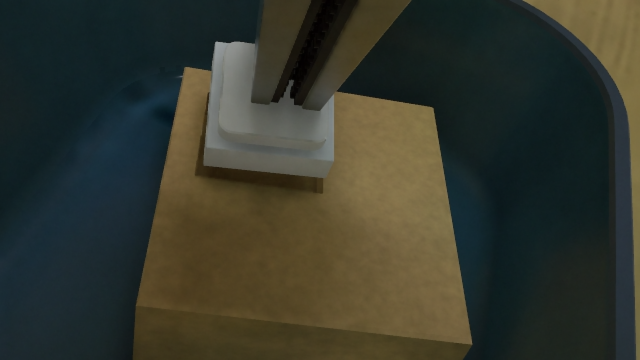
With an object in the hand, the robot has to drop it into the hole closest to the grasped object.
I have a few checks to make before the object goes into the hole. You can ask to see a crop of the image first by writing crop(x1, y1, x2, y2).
crop(90, 30, 360, 300)
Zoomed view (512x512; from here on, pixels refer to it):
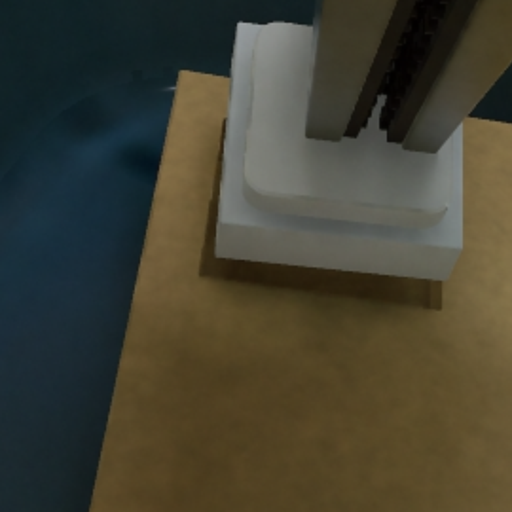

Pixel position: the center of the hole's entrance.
(327, 209)

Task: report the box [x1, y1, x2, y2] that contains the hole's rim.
[197, 117, 442, 310]

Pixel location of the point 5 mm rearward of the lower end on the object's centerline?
(342, 150)

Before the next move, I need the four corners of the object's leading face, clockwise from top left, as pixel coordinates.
(231, 61), (448, 89), (447, 282), (214, 257)

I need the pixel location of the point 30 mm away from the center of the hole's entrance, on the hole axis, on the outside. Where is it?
(363, 38)

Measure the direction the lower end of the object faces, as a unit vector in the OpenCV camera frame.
[-0.21, 0.44, 0.87]

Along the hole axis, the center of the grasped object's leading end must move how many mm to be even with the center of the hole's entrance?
7.8 mm

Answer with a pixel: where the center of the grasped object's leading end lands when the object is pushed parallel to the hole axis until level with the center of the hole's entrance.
(328, 210)

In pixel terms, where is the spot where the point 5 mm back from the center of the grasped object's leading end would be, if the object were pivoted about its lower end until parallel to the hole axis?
(343, 142)

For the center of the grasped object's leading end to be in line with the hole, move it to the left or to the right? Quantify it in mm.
0.1 mm left

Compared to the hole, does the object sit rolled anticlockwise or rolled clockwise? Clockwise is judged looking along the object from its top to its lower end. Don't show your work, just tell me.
Anticlockwise

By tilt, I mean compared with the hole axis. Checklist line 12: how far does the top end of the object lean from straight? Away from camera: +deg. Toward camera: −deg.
-17°

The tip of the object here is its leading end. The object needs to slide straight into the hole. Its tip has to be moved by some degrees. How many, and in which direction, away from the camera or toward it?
17 degrees, toward the camera.

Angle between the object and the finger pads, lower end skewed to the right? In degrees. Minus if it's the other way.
0

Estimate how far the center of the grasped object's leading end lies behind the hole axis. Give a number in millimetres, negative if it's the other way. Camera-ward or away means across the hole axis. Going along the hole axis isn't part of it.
0.0

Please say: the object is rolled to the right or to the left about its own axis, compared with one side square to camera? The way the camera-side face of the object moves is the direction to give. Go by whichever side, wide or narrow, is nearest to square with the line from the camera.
Right
